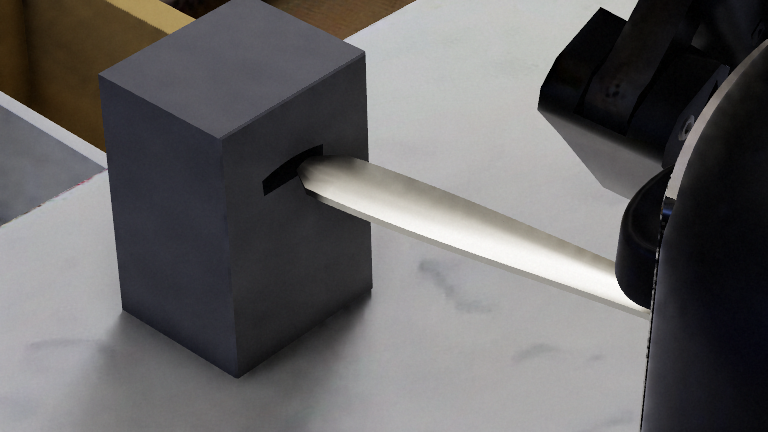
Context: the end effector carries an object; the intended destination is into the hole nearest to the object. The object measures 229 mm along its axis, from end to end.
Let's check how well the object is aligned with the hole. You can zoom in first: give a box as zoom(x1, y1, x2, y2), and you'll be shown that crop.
zoom(240, 30, 580, 370)
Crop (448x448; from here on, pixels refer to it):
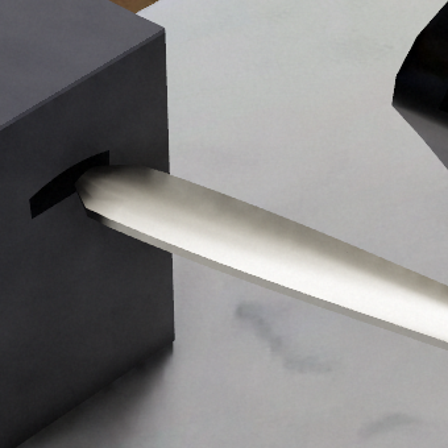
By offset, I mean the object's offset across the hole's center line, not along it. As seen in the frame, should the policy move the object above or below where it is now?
Below
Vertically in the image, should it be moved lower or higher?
Lower
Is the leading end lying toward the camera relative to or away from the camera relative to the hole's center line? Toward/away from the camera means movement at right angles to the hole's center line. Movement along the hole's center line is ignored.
Toward
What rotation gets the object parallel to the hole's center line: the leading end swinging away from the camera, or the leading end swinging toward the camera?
Away
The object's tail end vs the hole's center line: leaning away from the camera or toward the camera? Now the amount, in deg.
Away, 7 degrees
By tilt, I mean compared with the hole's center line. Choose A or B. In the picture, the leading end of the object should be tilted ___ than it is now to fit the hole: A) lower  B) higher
B
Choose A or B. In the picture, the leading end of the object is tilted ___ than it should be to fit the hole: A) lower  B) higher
A
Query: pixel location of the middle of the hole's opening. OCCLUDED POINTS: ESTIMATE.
[70, 181]
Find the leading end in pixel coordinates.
[84, 177]
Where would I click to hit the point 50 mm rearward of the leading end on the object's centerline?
[323, 269]
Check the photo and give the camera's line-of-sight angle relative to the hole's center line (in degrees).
54 degrees
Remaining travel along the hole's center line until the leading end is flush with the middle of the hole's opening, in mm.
3.6 mm
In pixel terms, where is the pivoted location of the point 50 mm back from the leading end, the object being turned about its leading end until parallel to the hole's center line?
[295, 289]
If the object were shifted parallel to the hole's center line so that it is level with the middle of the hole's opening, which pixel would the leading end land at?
[70, 170]
